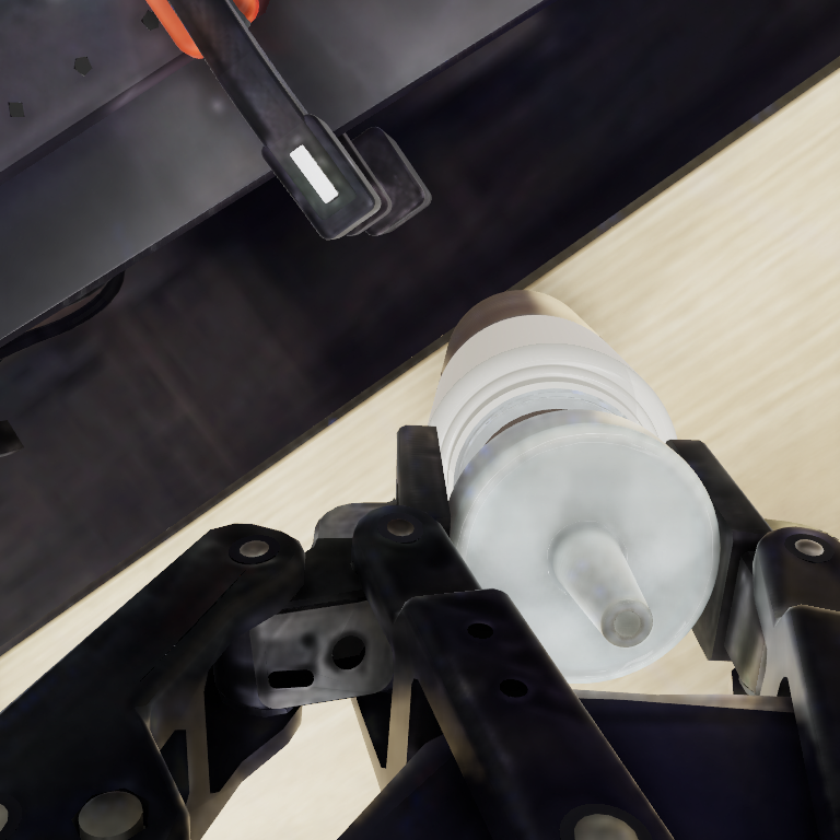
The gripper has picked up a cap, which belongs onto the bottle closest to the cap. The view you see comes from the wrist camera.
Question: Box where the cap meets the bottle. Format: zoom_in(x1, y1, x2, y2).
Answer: zoom_in(390, 370, 820, 800)
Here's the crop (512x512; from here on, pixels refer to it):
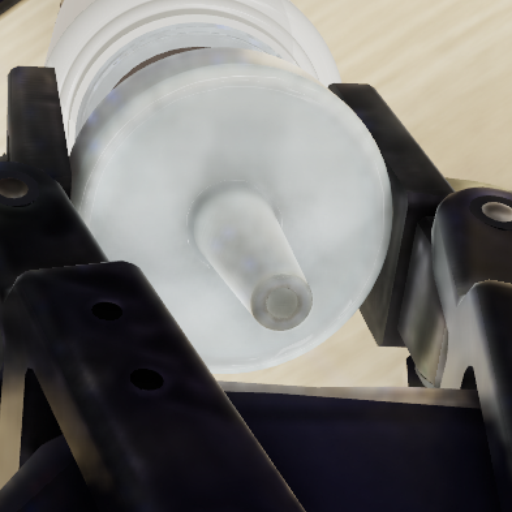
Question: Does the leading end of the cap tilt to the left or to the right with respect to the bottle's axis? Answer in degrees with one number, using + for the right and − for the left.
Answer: -6
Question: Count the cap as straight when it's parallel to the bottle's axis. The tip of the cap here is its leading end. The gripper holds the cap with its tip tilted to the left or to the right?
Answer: The tip is tilted to the left.
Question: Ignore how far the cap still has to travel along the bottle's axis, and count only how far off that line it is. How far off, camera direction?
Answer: 1.5 mm too far from the camera.
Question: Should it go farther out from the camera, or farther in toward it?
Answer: Farther in toward the camera, 1.5 mm.
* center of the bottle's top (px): [196, 148]
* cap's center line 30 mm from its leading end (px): [274, 288]
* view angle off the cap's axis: 22 degrees
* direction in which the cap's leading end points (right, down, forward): [-0.05, -0.19, 0.98]
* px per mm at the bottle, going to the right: 6.9
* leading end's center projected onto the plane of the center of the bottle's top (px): [204, 156]
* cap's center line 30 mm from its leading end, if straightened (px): [242, 293]
